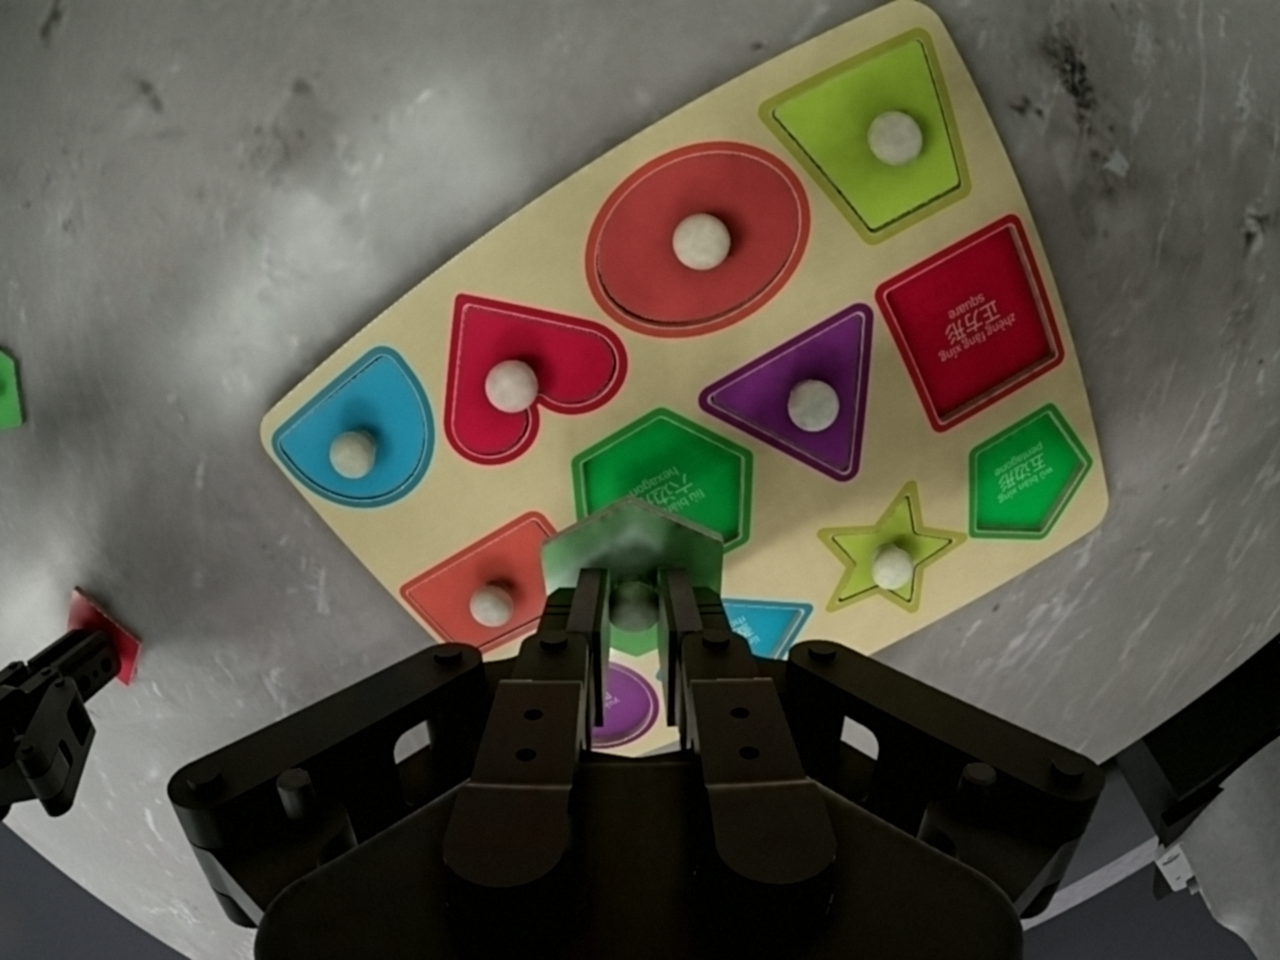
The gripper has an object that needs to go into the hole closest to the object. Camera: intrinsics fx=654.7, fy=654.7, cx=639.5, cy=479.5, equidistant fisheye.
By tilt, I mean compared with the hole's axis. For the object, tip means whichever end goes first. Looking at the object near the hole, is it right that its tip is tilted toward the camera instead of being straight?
Yes
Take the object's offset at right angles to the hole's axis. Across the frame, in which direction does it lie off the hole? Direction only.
left
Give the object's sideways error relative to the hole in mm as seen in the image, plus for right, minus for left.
-8 mm
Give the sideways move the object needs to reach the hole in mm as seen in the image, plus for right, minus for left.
+8 mm
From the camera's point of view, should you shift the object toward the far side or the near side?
The near side
